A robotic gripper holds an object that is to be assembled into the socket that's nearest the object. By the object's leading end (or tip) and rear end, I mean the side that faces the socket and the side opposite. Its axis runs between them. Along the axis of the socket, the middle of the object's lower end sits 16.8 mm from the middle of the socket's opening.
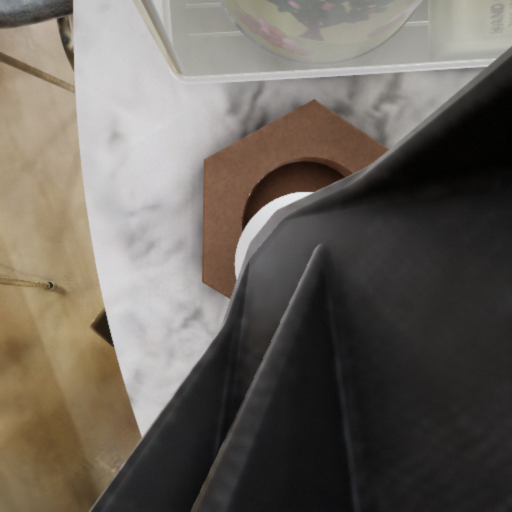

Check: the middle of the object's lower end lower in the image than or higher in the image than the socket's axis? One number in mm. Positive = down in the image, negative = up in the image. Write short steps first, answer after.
Leading end at [299, 259], socket at [308, 225]
Gap along the axis ≈ 16.8 mm
Pushed straight in, it lands at [292, 253]
Its miss has a component of 28.1 px down in the image
Scale that way ≈ 2.7 px/mm
Offset = 28.1 / 2.7 = 10.4 mm
So: 10.4

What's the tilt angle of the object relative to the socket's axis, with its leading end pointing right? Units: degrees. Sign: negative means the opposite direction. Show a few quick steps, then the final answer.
Leading end at [299, 259]
10 mm back along its center line: [311, 267]
If it were straight, that would be at [304, 263]
The difference has a component of 6.7 px right
At about 3.33 px/mm, that's 6.7 / 3.33 = 2.0 mm
Its rear end leans asin(2.0 / 10) = 12° that way, so its leading end points left
So: -12

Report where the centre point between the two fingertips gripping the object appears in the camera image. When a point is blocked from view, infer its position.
[279, 233]

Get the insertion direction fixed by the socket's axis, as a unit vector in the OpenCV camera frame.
[-0.03, -0.12, 0.99]

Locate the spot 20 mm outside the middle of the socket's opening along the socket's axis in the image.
[319, 227]

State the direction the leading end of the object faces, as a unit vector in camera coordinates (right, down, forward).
[-0.23, -0.23, 0.94]
